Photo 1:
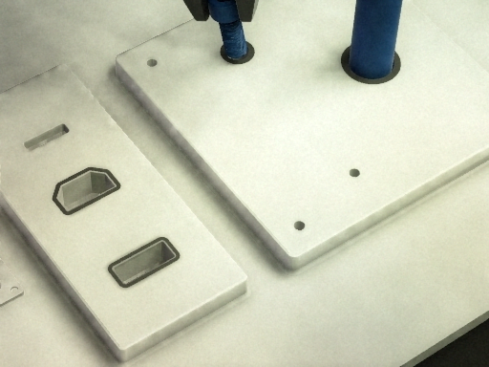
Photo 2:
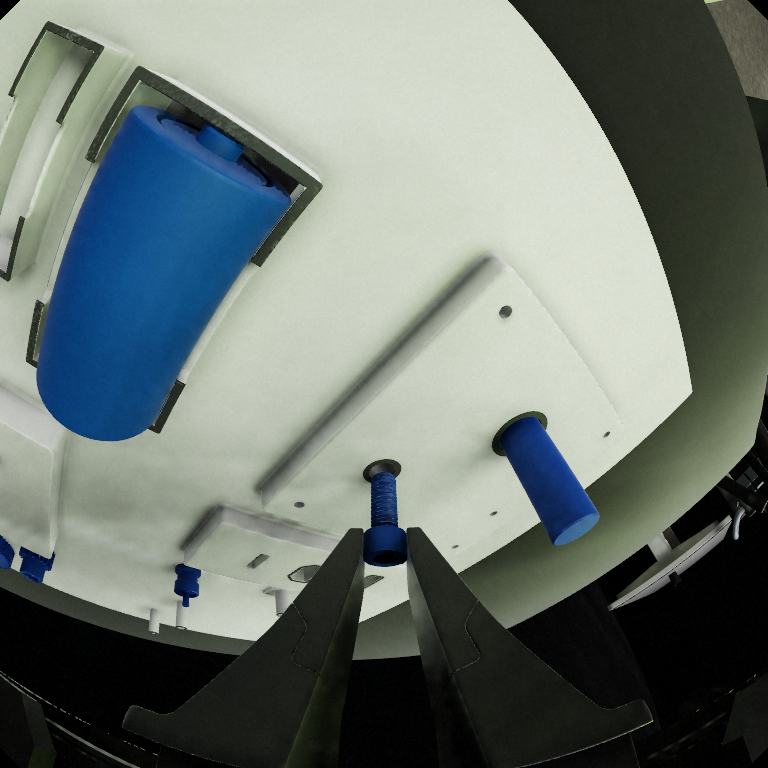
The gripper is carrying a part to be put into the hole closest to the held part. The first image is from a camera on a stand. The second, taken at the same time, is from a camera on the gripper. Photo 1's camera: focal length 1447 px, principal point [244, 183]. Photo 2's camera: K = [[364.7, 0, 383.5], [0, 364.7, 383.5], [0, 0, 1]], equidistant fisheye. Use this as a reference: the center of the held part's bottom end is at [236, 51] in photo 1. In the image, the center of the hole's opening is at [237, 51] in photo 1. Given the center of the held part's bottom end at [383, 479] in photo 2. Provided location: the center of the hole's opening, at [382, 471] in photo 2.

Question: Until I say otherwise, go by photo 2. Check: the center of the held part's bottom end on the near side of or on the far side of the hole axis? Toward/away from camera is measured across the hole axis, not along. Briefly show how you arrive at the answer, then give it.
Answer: Photo 2: leading end at [383, 479], hole at [382, 471]
Photo 1: leading end at [236, 51], hole at [237, 51]
Let g be the gap along the axis, d the offset away from photo 2's camera, and s the offset to the right in photo 2
s ≈ -0.2 mm
In photo 2 it looks 2.5 mm out along the axis: 0.8 g + 0.6 d = 2.5
In photo 1 it looks 0.0 mm out along the axis: 0.69 g - 0.72 d - 0.03 s = 0.0
Solving: g = 1.8 mm, d = 1.7 mm
So: Far side

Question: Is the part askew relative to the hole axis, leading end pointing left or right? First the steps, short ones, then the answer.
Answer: Leading end at [383, 479]
20 mm back along its center line: [384, 533]
If it were straight, that would be at [397, 532]
The difference has a component of 12.3 px left
At about 3.43 px/mm, that's 12.3 / 3.43 = 3.6 mm
Its tail end leans asin(3.6 / 20) = 10° that way, so its leading end points right
So: Right
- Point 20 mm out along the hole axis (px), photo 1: [238, 12]
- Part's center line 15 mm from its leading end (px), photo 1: [230, 22]
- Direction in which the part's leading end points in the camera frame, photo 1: [0.15, 0.64, 0.76]
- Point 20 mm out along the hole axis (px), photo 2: [395, 524]
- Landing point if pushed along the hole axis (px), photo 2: [382, 475]
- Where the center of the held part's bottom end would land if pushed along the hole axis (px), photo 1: [236, 55]

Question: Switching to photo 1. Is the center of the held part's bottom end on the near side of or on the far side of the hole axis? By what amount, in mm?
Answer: Near side, 1.8 mm

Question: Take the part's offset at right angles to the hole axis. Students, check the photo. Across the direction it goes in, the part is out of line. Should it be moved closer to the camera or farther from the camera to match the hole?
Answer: Farther
